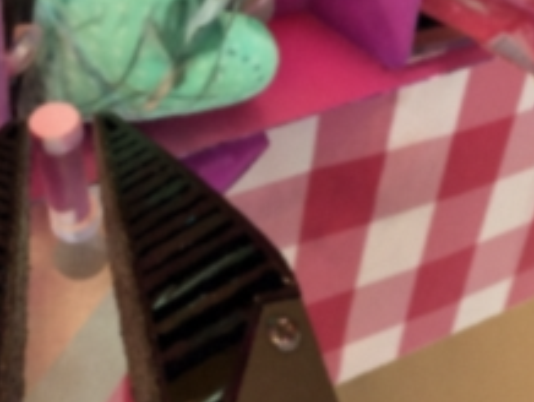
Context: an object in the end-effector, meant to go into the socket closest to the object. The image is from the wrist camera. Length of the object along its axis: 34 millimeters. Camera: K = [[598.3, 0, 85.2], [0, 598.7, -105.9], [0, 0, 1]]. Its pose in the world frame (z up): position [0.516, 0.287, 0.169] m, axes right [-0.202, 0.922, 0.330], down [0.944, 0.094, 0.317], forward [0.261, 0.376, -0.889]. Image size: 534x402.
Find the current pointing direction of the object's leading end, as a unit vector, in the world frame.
[0.95, 0.31, 0.01]
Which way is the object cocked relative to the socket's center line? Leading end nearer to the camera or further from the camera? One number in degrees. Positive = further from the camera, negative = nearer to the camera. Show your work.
If it were straight, the object would be seen about 40° from end-on
It's seen about 41° from end-on
Its tail end leans 41 - 40 = 1° further from the camera, so its leading end points nearer to the camera
So: -1
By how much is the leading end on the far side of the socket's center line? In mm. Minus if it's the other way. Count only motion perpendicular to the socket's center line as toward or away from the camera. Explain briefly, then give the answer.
Leading end at (76, 222), socket at (81, 253)
Gap along the axis ≈ 16.4 mm
Pushed straight in, it lands at (83, 268)
Its miss has a component of 15.1 px nearer to the camera
Scale that way ≈ 3.51 px/mm
Offset = 15.1 / 3.51 = 4.3 mm
So: -4.3
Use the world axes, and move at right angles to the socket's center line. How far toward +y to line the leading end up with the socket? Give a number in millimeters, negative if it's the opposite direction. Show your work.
Move to the right ≈ 0.1 mm, along [-0.32, 0.93, 0.19]
Move further from the camera ≈ 4.3 mm, along [-0.06, 0.18, -0.98]
y: 0.1 × 0.93 + 4.3 × 0.18 = 0.9 mm
So: 0.9
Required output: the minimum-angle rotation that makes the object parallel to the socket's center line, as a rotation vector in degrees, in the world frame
[0, 0, 1]
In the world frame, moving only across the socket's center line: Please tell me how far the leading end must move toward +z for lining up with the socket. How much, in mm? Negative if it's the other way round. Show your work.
Move to the right ≈ 0.1 mm, along [-0.32, 0.93, 0.19]
Move further from the camera ≈ 4.3 mm, along [-0.06, 0.18, -0.98]
z: 0.1 × 0.19 + 4.3 × -0.98 = -4.2 mm
So: -4.2
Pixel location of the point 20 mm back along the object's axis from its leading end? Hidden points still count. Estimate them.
(67, 161)
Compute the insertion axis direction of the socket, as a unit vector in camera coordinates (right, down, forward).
[0.11, 0.92, 0.37]
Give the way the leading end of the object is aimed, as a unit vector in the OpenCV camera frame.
[0.10, 0.93, 0.36]
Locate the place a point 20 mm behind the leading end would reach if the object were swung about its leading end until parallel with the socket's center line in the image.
(66, 162)
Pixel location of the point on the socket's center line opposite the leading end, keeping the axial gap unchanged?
(74, 208)
